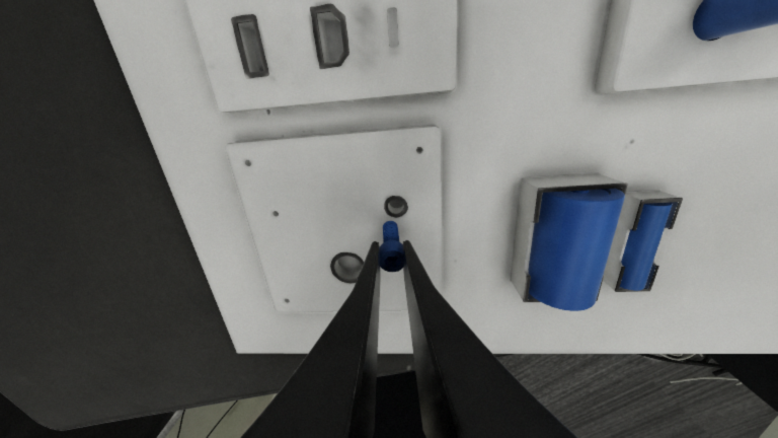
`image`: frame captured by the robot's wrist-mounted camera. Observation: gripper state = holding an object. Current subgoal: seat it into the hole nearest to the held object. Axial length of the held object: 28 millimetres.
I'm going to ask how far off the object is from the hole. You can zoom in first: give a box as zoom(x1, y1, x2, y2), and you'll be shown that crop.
zoom(330, 170, 440, 280)
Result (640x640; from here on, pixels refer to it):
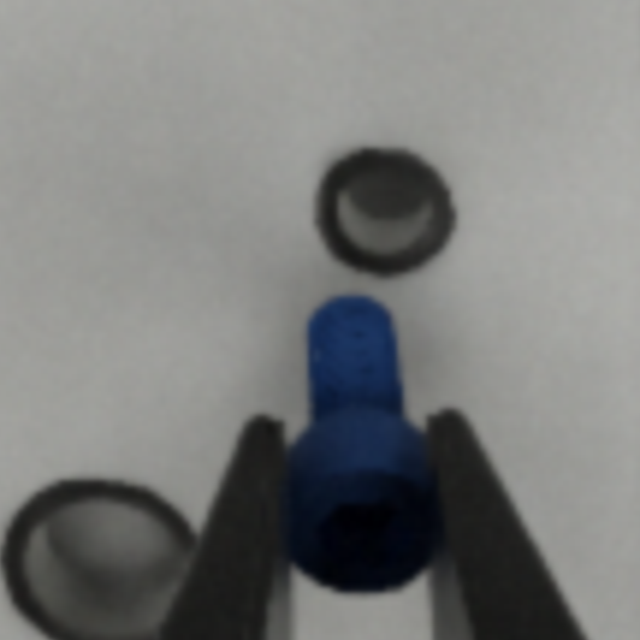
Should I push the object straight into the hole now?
Not yet. Swing the object's back end 6° left and 8° closer to the camera, pivoting on its leading end. Move the object 1.3 mm right and 10.0 mm closer to the camera. Then slide it straight in.
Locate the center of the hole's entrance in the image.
(383, 213)
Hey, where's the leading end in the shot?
(350, 328)
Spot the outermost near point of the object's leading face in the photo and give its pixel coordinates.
(357, 291)
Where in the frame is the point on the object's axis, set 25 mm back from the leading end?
(356, 502)
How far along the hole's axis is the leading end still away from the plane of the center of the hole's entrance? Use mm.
4.7 mm
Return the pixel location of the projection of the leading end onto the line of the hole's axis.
(381, 230)
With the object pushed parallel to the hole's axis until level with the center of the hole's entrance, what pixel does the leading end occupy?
(354, 308)
